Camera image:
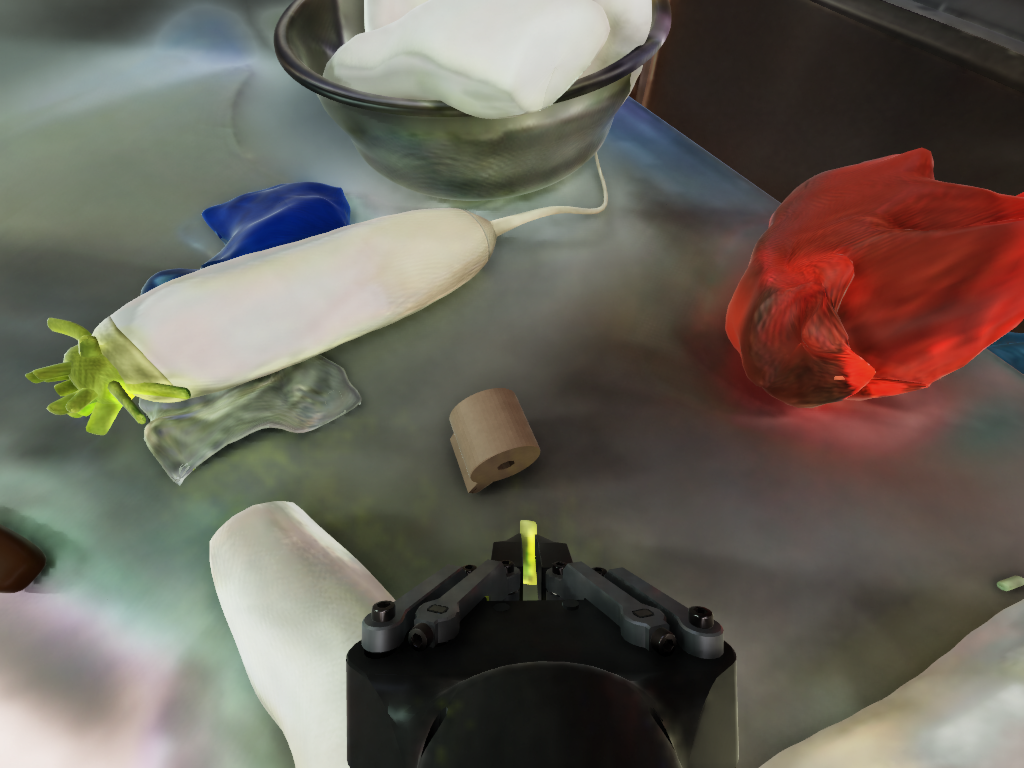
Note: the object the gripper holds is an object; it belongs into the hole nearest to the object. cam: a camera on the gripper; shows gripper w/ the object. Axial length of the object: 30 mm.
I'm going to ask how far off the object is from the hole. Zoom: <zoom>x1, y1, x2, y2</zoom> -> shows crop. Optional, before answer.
<zoom>450, 430, 630, 610</zoom>
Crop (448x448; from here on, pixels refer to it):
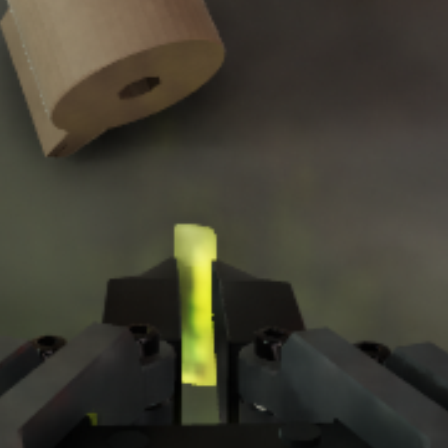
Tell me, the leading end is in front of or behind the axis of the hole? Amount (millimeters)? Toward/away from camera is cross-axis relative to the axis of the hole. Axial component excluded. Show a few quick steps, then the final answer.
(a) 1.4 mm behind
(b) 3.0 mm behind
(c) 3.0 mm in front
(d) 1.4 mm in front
Leading end at (193, 224), hole at (139, 87)
Gap along the axis ≈ 32.2 mm
Pushed straight in, it lands at (137, 83)
Its miss has a component of 4.7 px toward the viewer
Scale that way ≈ 1.56 px/mm
Offset = 4.7 / 1.56 = 3.0 mm
Answer: c
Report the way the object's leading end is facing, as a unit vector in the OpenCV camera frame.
[0.01, -0.87, 0.49]
